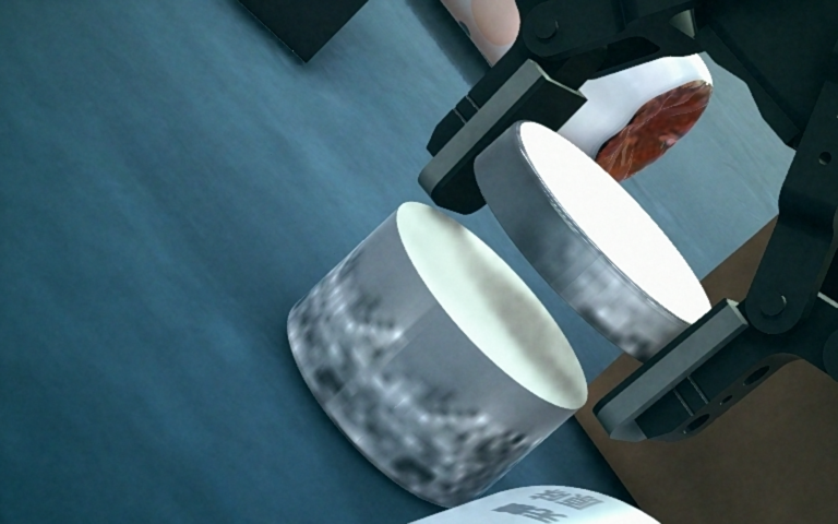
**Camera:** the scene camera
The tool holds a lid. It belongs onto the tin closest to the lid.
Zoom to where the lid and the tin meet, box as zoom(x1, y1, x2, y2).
zoom(230, 4, 750, 524)
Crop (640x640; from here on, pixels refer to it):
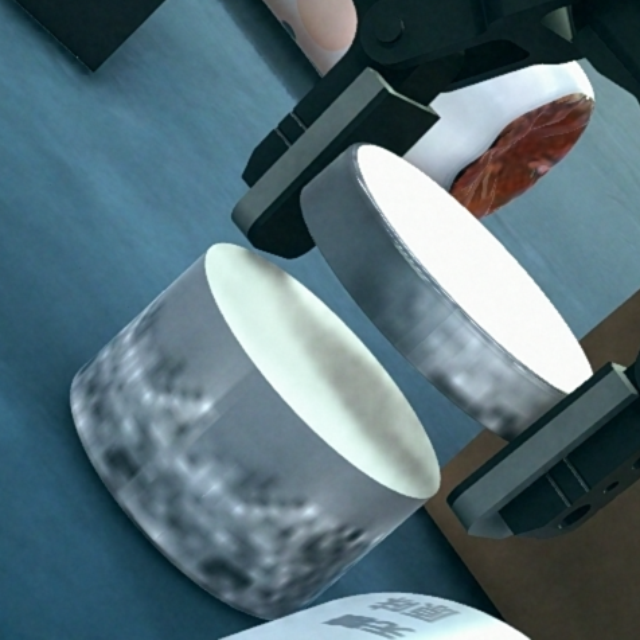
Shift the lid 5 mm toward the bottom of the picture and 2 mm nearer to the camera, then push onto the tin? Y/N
No. That move goes the wrong way. Move the lid 5 mm toward the top of the picture and 2 mm nearer to the camera. Then guide it straight on.
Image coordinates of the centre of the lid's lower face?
(426, 315)
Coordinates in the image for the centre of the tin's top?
(324, 368)
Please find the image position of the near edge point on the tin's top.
(285, 402)
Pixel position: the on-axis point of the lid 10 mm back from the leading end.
(467, 277)
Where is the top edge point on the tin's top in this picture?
(212, 244)
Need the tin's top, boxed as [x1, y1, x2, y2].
[206, 242, 439, 498]
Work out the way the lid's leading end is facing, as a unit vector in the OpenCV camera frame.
[-0.69, 0.66, 0.29]
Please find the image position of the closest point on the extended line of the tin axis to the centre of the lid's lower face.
(404, 296)
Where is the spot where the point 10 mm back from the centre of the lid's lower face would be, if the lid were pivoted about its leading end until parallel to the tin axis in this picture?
(468, 278)
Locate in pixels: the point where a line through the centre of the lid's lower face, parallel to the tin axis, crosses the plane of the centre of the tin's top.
(346, 387)
